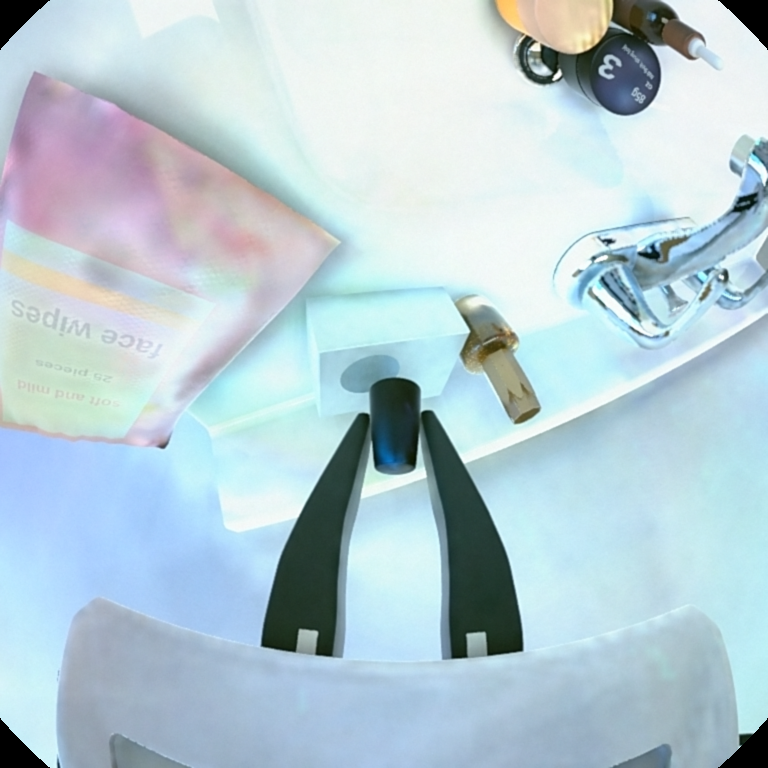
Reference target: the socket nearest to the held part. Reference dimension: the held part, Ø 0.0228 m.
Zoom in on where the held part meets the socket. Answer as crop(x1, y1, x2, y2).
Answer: crop(300, 290, 520, 510)
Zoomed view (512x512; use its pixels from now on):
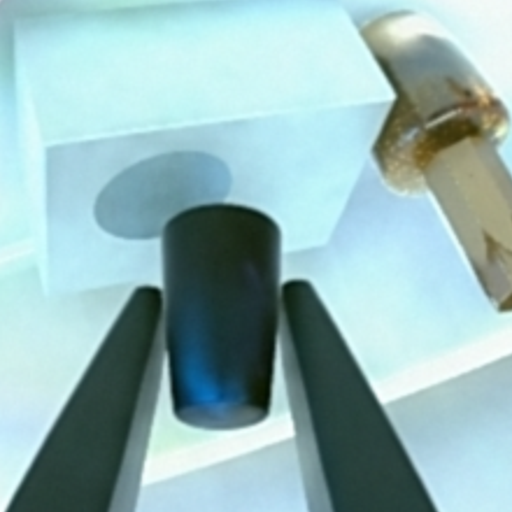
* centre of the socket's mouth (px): (163, 198)
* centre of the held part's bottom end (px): (221, 235)
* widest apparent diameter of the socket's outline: 144 px
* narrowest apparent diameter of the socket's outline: 80 px
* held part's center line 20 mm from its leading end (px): (221, 332)
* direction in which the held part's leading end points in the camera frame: [0.01, -0.84, 0.55]
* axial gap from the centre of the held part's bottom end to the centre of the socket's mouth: 10 mm
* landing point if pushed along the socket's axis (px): (205, 194)
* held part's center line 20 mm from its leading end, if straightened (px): (256, 327)
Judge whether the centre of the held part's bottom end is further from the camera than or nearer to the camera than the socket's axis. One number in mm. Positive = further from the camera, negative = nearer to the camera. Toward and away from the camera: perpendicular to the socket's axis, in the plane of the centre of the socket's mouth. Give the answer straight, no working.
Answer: 4
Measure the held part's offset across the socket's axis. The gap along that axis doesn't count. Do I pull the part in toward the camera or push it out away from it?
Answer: Pull it in toward the camera, 4 mm.
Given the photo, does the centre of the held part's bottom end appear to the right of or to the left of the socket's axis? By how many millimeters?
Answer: 8 mm right
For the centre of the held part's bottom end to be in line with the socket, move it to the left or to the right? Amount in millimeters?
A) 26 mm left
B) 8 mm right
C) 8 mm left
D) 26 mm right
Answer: C
